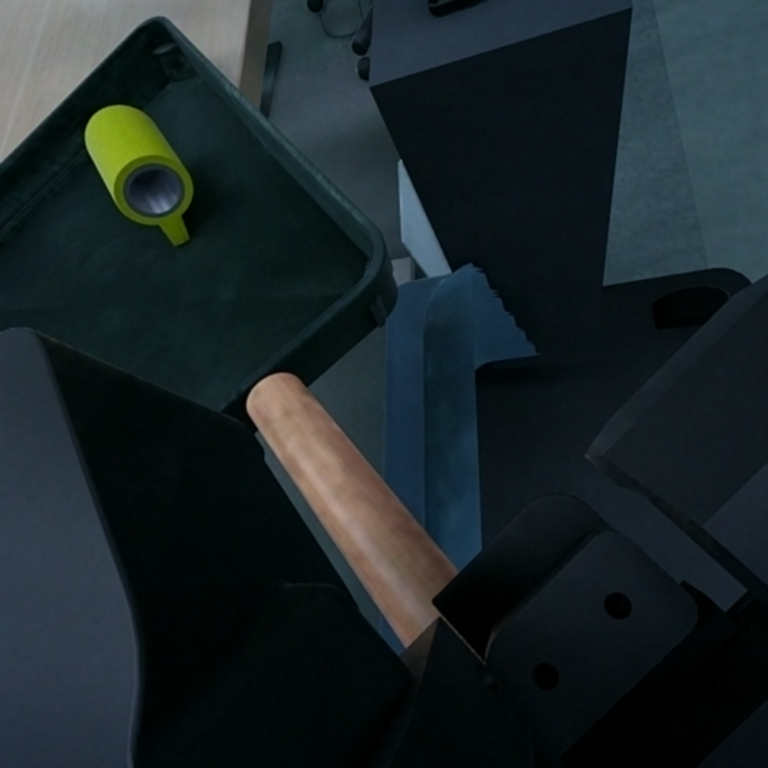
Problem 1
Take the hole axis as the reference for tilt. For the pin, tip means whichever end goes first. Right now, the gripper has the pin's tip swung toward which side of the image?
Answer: Left

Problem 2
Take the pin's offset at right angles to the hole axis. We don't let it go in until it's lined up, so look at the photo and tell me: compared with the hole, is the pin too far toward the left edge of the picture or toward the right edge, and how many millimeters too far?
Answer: Toward the left edge, 1.9 mm

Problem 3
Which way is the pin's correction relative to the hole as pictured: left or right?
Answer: Right

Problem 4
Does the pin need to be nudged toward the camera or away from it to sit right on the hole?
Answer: Toward it

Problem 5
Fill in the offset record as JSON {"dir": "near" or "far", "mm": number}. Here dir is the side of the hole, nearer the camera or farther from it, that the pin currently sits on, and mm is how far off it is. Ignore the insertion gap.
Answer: {"dir": "far", "mm": 1.6}

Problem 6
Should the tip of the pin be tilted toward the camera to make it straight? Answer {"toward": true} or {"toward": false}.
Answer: {"toward": true}

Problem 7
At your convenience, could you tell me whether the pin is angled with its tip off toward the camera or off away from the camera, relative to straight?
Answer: Away

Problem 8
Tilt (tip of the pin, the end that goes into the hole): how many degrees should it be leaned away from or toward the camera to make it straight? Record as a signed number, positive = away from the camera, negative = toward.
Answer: -7.5°
